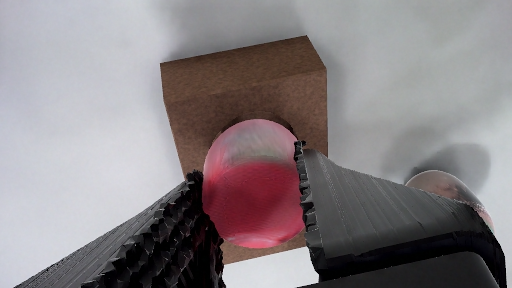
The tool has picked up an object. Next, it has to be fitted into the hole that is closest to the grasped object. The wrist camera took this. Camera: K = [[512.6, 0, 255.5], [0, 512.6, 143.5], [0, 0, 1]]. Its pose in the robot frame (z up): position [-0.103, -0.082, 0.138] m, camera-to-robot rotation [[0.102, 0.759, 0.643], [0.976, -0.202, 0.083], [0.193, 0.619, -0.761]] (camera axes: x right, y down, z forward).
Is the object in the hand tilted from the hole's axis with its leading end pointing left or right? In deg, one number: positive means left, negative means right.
-7
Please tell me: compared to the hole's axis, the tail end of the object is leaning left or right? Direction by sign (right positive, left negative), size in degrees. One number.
-7
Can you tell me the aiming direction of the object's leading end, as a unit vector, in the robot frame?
[-0.02, 0.12, -0.99]
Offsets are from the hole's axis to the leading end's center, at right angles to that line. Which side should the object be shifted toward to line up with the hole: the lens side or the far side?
the far side
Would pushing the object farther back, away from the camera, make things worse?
No
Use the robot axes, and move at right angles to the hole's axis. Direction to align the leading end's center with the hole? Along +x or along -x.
+x
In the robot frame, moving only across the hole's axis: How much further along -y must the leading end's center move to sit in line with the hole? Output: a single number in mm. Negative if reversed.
-2
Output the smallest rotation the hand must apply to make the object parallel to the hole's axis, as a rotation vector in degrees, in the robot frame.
[-7, -1, 0]
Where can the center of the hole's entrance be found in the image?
(253, 159)
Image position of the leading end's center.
(254, 169)
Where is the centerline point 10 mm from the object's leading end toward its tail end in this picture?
(257, 196)
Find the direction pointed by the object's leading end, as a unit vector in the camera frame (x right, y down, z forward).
[-0.07, -0.65, 0.75]
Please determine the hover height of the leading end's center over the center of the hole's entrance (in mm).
14 mm
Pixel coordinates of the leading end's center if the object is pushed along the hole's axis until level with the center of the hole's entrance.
(245, 137)
